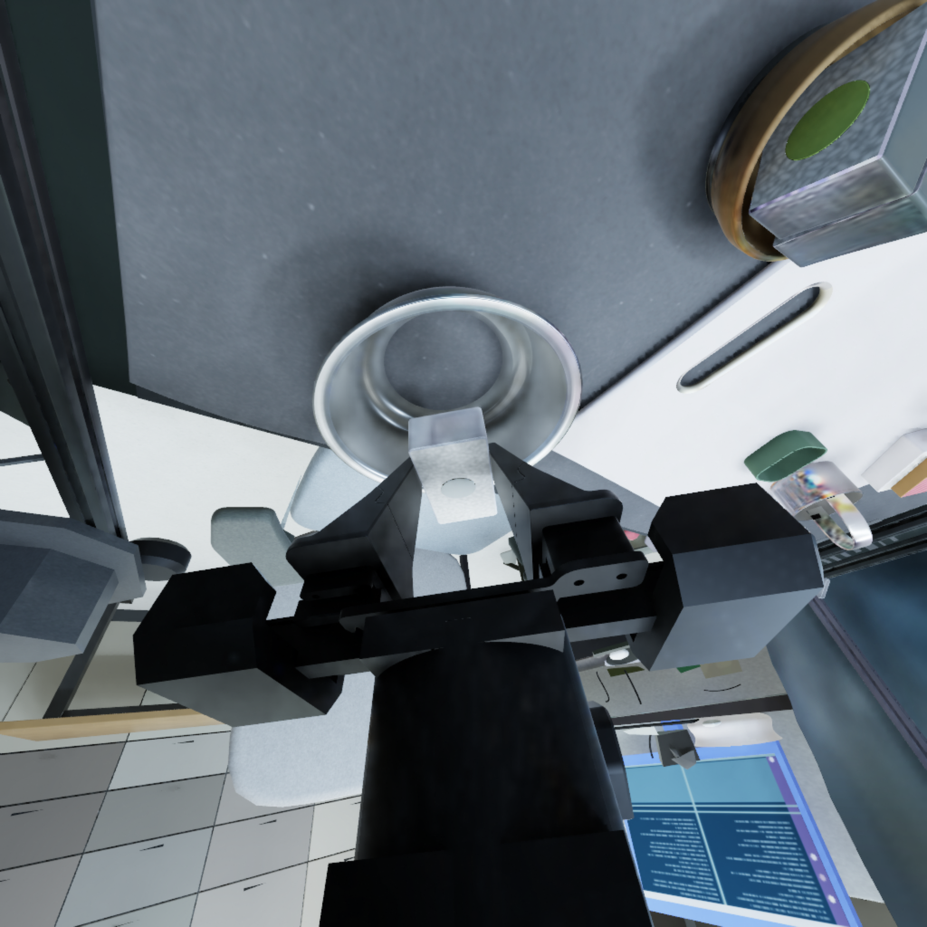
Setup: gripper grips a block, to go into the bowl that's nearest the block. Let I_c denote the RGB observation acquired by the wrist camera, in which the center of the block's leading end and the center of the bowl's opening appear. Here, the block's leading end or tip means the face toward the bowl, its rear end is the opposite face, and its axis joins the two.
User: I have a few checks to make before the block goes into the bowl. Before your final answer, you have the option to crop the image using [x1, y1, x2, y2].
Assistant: [210, 220, 630, 640]
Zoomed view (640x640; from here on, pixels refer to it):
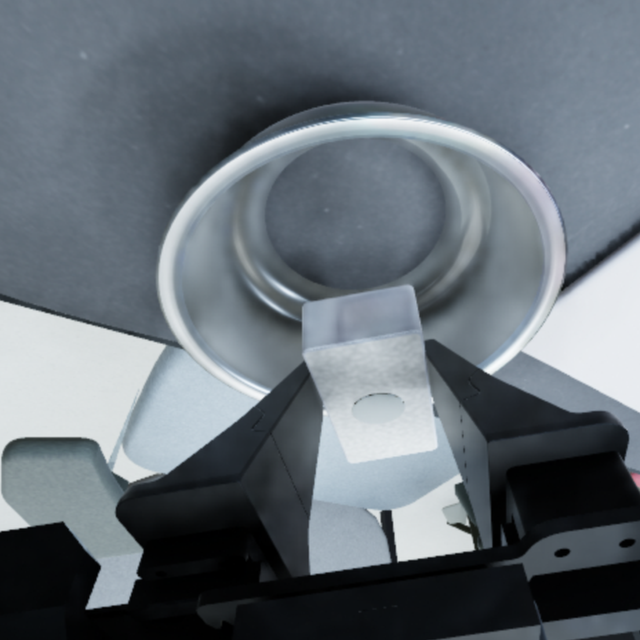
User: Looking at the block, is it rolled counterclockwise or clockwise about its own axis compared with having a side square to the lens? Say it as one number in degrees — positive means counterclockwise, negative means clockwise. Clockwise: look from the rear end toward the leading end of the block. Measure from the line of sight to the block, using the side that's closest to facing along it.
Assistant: 5
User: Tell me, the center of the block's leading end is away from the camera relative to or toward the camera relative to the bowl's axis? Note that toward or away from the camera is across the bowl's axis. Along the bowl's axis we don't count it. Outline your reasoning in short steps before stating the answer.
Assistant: Leading end at (374, 361), bowl at (366, 307)
Gap along the axis ≈ 1.7 mm
Pushed straight in, it lands at (373, 358)
Its miss has a component of 51.1 px away from the camera
Scale that way ≈ 1.92 px/mm
Offset = 51.1 / 1.92 = 26.6 mm
Final answer: Away
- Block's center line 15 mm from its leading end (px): (378, 394)
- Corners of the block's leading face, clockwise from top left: (300, 302), (413, 281), (430, 406), (345, 420)
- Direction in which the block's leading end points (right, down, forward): [-0.10, -0.78, 0.62]
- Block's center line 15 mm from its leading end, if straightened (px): (378, 394)
